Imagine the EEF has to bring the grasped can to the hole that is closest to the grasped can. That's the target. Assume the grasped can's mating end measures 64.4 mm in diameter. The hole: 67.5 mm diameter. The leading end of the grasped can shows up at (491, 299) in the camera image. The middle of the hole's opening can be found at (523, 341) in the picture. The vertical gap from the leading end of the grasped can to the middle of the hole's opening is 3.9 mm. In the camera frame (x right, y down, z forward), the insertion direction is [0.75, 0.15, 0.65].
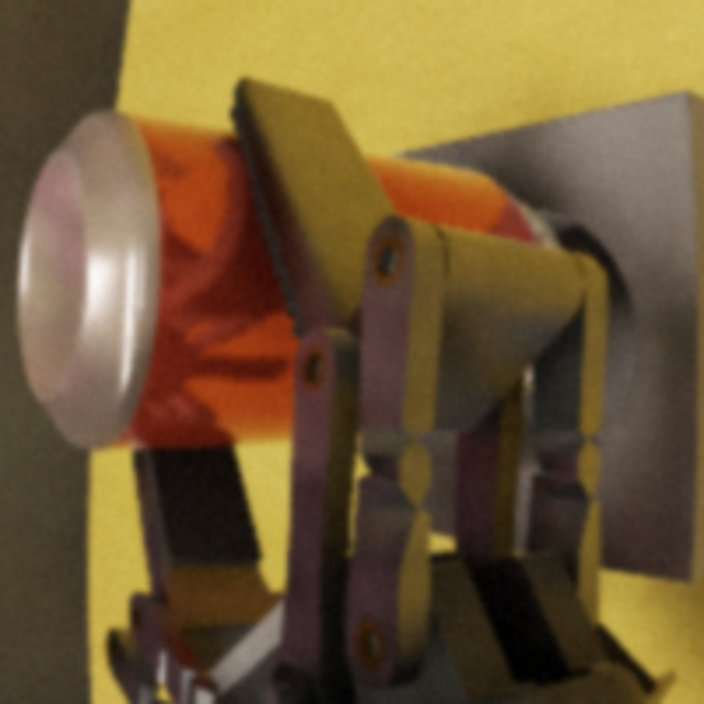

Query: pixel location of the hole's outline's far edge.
(430, 337)

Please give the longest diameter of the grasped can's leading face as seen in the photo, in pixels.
204

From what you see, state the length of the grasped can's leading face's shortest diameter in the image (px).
146

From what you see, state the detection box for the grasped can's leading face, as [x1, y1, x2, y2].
[424, 197, 571, 401]

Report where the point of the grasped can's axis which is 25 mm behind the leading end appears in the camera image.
(418, 297)

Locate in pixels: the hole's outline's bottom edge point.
(519, 470)

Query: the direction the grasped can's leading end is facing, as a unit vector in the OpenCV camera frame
[0.79, 0.14, 0.60]

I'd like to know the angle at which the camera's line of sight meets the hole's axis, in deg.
39

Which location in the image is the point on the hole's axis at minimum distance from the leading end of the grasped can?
(514, 341)

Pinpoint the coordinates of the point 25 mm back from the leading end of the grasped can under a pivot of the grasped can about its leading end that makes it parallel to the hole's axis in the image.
(423, 296)

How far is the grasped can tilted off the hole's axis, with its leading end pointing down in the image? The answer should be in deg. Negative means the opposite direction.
0

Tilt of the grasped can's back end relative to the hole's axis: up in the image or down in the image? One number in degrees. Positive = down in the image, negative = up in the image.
0

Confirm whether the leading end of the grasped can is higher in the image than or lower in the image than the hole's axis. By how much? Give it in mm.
10.8 mm higher

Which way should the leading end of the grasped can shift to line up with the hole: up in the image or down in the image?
down

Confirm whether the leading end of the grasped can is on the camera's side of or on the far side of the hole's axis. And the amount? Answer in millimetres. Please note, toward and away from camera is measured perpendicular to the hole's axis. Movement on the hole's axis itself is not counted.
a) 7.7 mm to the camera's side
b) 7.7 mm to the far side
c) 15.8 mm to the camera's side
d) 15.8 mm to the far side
b

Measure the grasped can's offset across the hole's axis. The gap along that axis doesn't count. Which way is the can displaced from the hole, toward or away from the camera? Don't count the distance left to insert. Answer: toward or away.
away

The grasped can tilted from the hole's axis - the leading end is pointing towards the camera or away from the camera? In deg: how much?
4° towards

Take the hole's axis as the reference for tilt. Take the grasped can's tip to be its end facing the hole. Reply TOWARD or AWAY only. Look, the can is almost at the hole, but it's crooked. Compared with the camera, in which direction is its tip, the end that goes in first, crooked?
TOWARD

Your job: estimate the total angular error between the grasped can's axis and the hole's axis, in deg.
4
